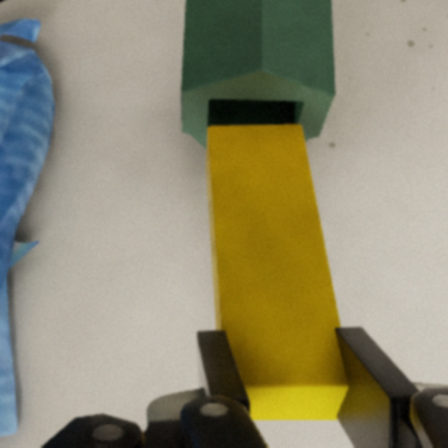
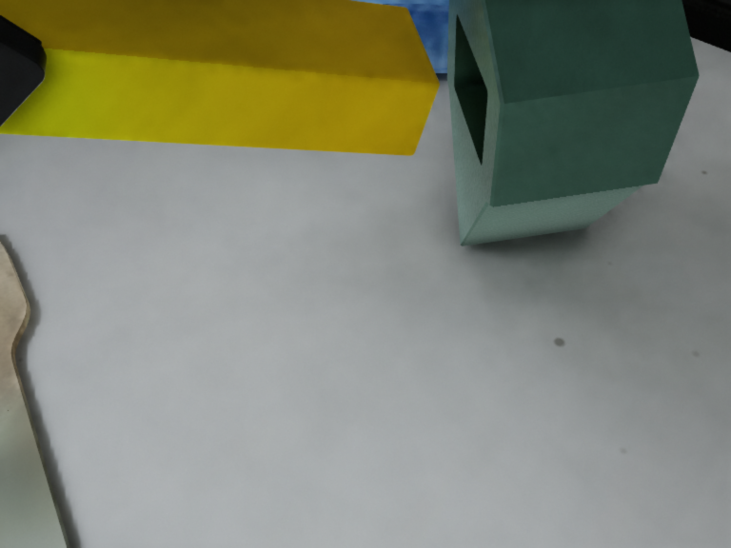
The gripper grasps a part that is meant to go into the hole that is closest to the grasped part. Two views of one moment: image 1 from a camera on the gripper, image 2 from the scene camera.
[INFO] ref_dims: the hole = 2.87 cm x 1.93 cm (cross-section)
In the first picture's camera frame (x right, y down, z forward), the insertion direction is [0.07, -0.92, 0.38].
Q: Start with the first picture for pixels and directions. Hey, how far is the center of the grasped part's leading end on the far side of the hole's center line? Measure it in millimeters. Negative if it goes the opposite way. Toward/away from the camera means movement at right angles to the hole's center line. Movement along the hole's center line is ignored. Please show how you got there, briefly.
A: The first picture: leading end at (252, 145), hole at (253, 115)
The second picture: leading end at (411, 81), hole at (469, 89)
Let g be the gap along the axis, d the offset away from the first picture's camera, and s the offset to the right in the first picture
s ≈ -0.4 mm
In the first picture it looks 9.0 mm out along the axis: 0.87 g + 0.49 d = 9.0
In the second picture it looks -3.3 mm across the axis (down is positive): 0.84 d + 0.54 s = -3.3
Solving: g = 12.4 mm, d = -3.7 mm
So: -3.7

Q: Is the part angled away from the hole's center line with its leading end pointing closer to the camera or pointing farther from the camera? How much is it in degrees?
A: 17 deg farther

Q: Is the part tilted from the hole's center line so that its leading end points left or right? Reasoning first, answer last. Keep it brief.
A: Leading end at (252, 145)
50 mm back along its center line: (269, 283)
If it were straight, that would be at (250, 306)
The difference has a component of 17.9 px right
At about 3.79 px/mm, that's 17.9 / 3.79 = 4.7 mm
Its back end leans asin(4.7 / 50) = 5° that way, so its leading end points left
So: Left
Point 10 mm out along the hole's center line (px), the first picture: (253, 144)
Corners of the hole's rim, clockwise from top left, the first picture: (208, 98), (304, 101), (295, 131), (207, 128)
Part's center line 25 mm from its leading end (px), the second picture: (294, 70)
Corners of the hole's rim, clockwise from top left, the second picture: (456, 12), (488, 92), (481, 167), (454, 86)
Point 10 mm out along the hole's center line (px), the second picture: (423, 95)
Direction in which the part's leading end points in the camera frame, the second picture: [0.96, 0.00, 0.29]
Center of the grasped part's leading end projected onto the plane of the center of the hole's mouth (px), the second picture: (469, 72)
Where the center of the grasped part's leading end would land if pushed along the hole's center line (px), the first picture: (252, 109)
